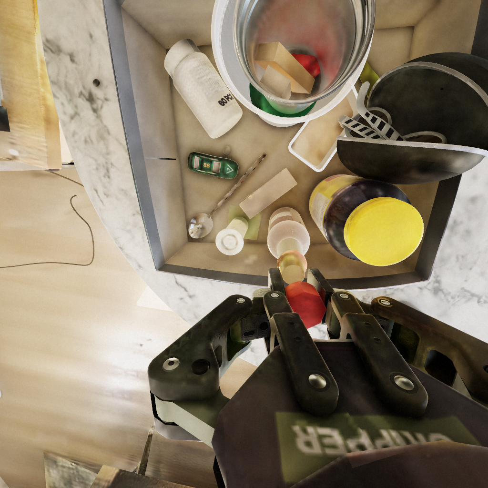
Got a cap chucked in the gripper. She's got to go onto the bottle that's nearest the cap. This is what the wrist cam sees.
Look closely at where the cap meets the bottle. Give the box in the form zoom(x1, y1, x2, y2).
zoom(250, 210, 370, 330)
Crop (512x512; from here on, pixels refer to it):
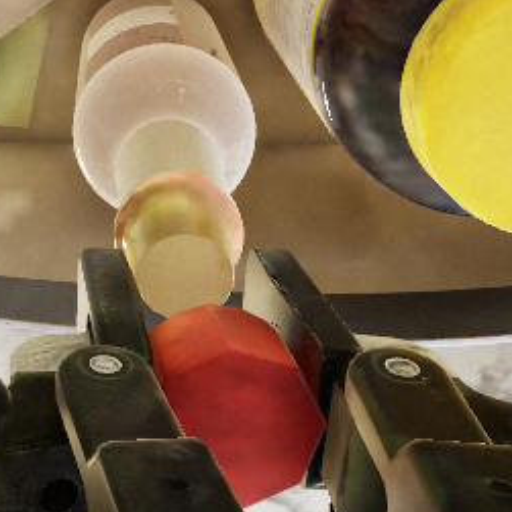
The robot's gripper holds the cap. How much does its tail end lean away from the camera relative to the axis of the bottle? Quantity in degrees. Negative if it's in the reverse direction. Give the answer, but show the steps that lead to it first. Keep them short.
If it were straight, the cap would be seen about 33° from end-on
It's seen about 31° from end-on
Its tail end leans 33 - 31 = 2° towards the camera, so its leading end points away from the camera
So: -2
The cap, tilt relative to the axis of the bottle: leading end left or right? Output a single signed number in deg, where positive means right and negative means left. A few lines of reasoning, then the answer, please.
Leading end at [211, 378]
10 mm back along its center line: [227, 414]
If it were straight, that would be at [217, 418]
The difference has a component of 9.9 px right
At about 7.46 px/mm, that's 9.9 / 7.46 = 1.3 mm
Its tail end leans asin(1.3 / 10) = 7° that way, so its leading end points left
So: -7
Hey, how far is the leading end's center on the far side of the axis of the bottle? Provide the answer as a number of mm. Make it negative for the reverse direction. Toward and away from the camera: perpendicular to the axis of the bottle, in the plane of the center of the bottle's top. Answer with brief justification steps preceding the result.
Leading end at [211, 378], bottle at [184, 277]
Gap along the axis ≈ 42.0 mm
Pushed straight on, it lands at [189, 255]
Its miss has a component of 21.9 px towards the camera
Scale that way ≈ 4.83 px/mm
Offset = 21.9 / 4.83 = 4.5 mm
So: -4.5
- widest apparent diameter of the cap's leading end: 162 px
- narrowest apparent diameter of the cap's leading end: 143 px
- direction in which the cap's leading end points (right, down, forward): [0.01, -0.26, 0.97]
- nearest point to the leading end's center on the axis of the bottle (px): [204, 406]
